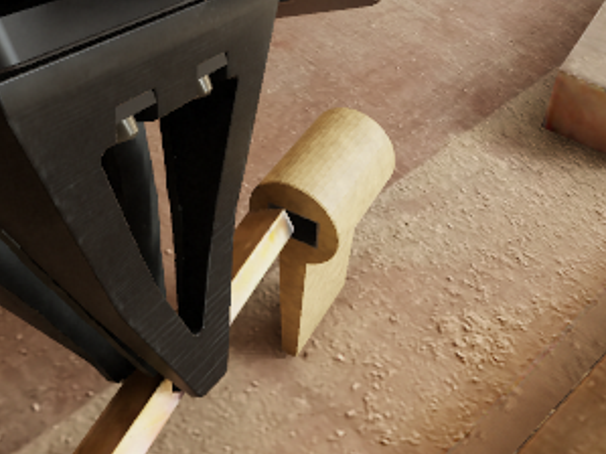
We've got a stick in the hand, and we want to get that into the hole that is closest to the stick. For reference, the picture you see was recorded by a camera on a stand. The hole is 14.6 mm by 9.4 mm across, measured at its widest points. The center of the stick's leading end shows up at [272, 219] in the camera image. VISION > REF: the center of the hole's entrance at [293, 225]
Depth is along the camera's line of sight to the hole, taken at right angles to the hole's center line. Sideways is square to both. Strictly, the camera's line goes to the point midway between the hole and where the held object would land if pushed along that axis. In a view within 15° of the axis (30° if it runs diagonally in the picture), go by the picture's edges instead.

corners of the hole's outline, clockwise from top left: [269, 203], [317, 223], [315, 247], [269, 228]
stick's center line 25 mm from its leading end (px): [229, 279]
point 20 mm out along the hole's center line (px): [256, 272]
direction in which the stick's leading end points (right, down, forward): [0.31, -0.72, 0.62]
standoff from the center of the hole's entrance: 3 mm
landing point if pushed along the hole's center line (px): [277, 213]

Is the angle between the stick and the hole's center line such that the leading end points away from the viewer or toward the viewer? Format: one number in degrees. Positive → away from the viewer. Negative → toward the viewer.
+3

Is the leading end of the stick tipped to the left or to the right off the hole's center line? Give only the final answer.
left

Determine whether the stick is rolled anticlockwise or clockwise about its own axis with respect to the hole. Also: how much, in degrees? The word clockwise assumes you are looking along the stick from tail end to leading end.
29 degrees anticlockwise

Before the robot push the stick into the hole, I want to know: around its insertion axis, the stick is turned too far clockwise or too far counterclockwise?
Too far counterclockwise
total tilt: 5 degrees
